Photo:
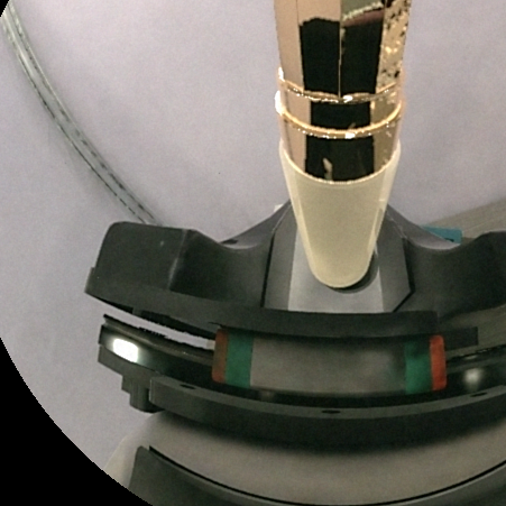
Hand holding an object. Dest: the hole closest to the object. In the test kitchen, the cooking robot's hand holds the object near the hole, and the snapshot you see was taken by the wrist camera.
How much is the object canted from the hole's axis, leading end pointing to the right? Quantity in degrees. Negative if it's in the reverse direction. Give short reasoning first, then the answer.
Leading end at (338, 259)
50 mm back along its center line: (339, 225)
If it were straight, that would be at (338, 227)
The difference has a component of 0.3 px to the right
At about 1.9 px/mm, that's 0.3 / 1.9 = 0.2 mm
Its rear end leans asin(0.2 / 50) = 0° that way
=> 0
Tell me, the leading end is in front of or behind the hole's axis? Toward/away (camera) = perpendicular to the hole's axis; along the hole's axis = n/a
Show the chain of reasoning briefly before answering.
Leading end at (338, 259), hole at (347, 263)
Gap along the axis ≈ 19.3 mm
Pushed straight in, it lands at (339, 267)
Its miss has a component of 4.3 px toward the viewer
Scale that way ≈ 1.23 px/mm
Offset = 4.3 / 1.23 = 3.5 mm
=> In front
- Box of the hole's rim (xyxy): [319, 238, 375, 290]
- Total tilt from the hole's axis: 1°
